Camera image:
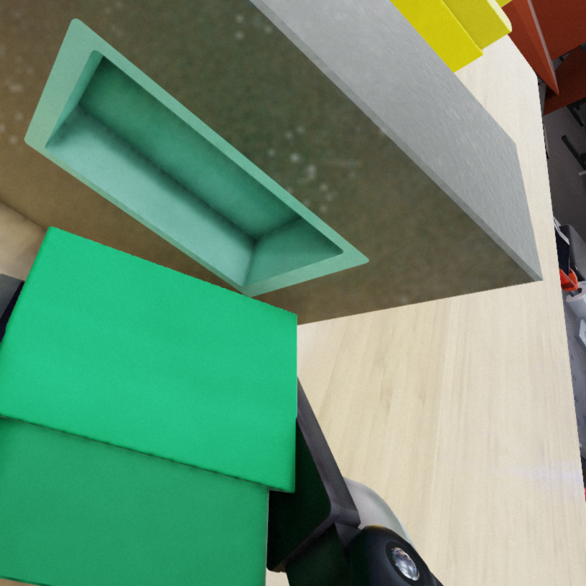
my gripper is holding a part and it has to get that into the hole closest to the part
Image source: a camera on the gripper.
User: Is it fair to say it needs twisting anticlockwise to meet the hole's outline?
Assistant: No

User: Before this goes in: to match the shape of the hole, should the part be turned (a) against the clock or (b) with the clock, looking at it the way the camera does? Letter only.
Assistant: b

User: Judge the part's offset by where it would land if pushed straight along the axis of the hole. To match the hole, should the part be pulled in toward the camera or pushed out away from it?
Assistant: Pulled in

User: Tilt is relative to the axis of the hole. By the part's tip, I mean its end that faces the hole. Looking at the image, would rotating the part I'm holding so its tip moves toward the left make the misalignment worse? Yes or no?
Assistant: Yes

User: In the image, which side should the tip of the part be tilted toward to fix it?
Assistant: Right

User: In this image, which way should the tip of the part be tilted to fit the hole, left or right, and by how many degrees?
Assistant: Right, 9 degrees
